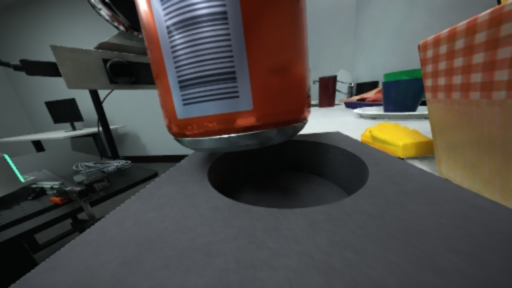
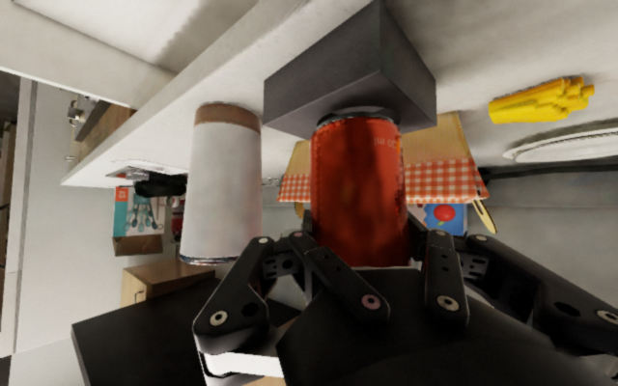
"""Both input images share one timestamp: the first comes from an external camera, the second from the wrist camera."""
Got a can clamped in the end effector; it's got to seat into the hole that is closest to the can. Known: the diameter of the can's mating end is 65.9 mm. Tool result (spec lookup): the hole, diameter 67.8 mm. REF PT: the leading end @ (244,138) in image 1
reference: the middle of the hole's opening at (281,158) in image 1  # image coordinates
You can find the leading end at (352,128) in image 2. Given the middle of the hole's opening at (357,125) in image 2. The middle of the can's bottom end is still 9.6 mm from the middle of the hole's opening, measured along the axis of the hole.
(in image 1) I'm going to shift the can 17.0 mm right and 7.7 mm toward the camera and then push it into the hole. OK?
Not yet. Swing the can's rear end 4.4° toward the camera, pivoting on its leading end. Then make that move, and guide it straight in.
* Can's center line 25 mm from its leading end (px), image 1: (237,87)
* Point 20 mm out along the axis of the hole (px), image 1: (278,116)
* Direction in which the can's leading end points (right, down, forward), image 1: [0.12, 0.97, 0.21]
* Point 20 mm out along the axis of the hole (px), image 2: (357,148)
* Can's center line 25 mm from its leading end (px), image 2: (354,160)
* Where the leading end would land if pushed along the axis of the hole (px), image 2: (352,116)
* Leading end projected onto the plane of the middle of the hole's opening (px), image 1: (246,155)

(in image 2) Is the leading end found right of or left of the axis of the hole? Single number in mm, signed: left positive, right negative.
3.6

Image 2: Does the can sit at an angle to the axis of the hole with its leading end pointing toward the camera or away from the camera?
Away

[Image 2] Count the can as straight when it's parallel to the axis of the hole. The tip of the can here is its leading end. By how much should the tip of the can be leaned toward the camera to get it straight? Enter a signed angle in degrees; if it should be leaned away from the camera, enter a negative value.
4.0°
